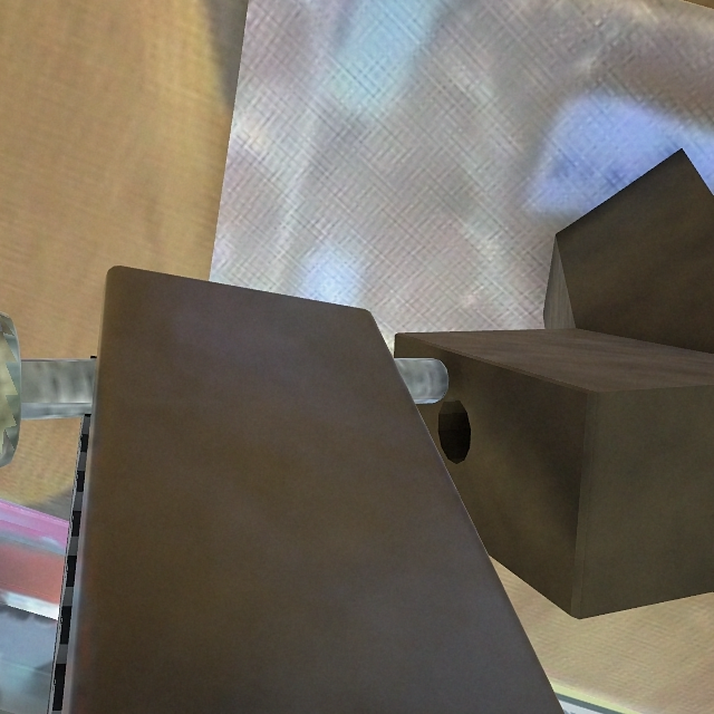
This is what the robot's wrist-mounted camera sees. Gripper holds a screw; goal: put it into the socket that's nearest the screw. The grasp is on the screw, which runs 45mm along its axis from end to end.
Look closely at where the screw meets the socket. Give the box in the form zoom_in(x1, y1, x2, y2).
zoom_in(320, 250, 590, 520)
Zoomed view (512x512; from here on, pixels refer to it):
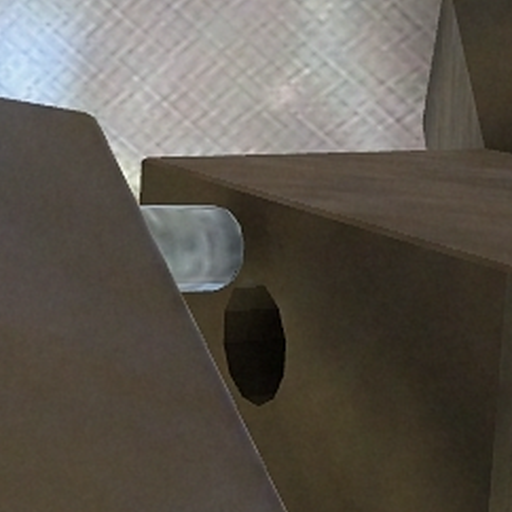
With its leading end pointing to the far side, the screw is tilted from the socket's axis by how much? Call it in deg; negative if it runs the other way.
10
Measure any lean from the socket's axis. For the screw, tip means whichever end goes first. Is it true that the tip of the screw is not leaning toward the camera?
Yes
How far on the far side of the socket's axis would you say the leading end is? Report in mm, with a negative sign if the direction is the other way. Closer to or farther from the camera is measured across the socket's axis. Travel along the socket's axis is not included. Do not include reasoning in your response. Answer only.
-1
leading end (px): [222, 247]
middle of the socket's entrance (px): [253, 342]
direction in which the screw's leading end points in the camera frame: [0.85, 0.00, 0.53]
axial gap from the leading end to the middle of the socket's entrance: 2 mm
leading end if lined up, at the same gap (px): [225, 344]
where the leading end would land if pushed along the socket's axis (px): [250, 245]
